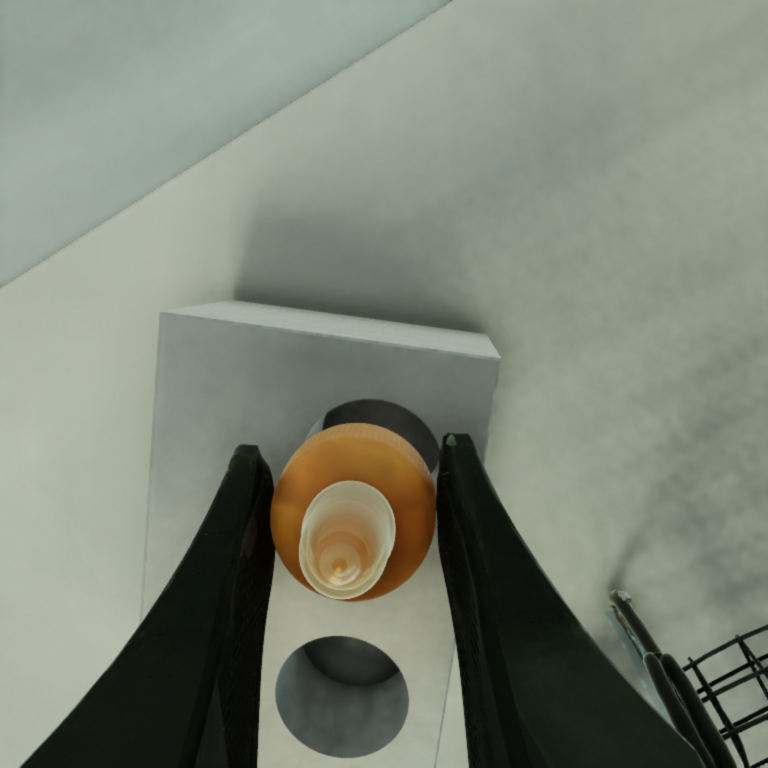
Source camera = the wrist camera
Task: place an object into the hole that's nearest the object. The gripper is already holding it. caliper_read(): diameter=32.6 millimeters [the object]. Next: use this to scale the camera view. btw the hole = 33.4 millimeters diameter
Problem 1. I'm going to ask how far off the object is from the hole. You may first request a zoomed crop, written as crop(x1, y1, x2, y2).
crop(190, 300, 610, 720)
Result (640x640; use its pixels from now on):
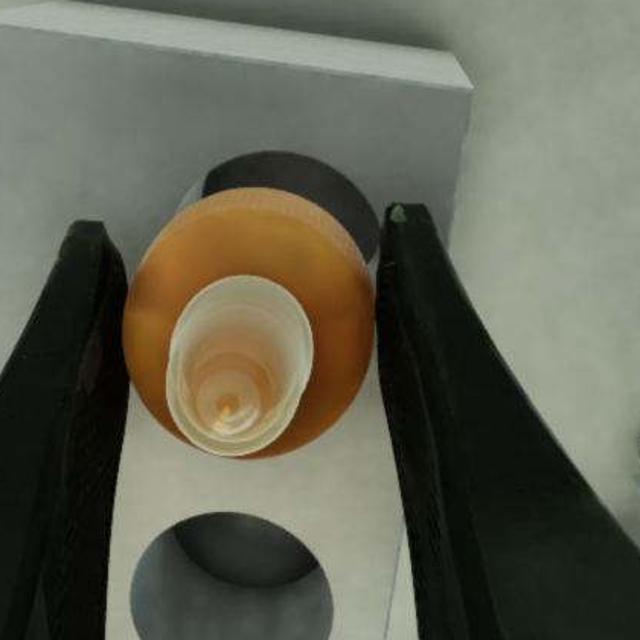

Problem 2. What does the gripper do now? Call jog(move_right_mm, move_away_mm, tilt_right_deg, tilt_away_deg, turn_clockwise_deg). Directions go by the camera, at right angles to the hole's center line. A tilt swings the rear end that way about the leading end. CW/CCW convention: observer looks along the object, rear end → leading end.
jog(0.5, -1.9, 0, 13, 0)
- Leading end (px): (254, 307)
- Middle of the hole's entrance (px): (275, 258)
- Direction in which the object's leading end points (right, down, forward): [0.02, 0.04, 1.00]
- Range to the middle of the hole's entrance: 15.7 cm
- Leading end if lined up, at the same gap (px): (262, 295)
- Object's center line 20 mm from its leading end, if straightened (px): (232, 365)
